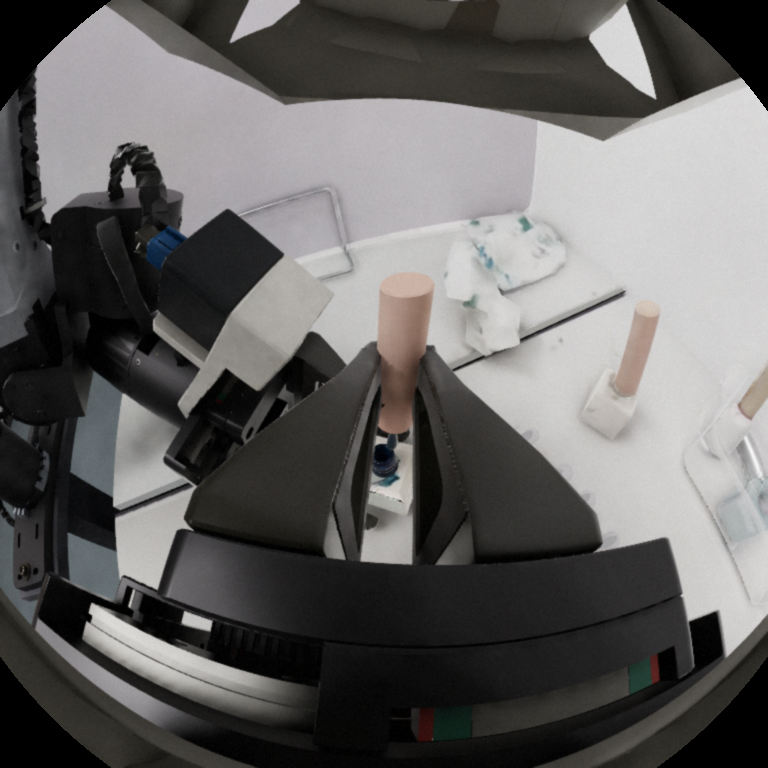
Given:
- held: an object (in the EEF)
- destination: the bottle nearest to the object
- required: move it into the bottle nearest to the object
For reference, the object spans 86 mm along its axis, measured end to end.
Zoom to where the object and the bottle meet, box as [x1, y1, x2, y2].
[340, 390, 440, 490]
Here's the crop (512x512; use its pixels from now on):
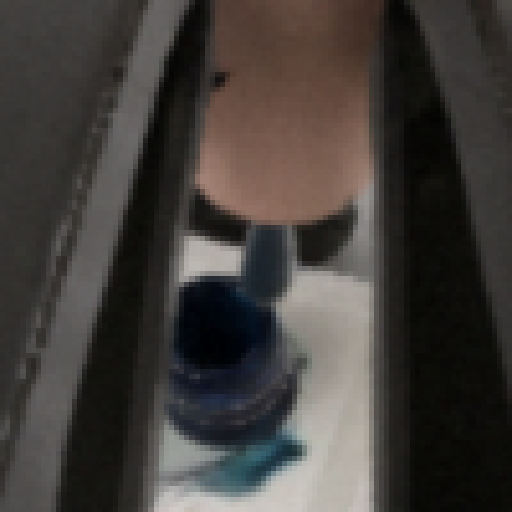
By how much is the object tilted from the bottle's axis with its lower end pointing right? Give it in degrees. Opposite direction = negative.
-8
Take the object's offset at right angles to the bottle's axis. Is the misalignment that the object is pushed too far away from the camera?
Yes
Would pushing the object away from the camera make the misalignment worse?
Yes
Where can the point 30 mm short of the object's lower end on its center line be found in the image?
[283, 99]
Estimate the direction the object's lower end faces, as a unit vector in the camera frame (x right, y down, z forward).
[-0.03, 0.62, 0.79]
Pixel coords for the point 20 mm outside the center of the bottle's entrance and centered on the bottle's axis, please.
[184, 220]
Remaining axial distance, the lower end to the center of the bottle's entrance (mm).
2 mm
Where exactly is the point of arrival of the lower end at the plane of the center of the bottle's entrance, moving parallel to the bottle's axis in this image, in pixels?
[266, 297]
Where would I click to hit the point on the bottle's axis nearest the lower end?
[211, 320]
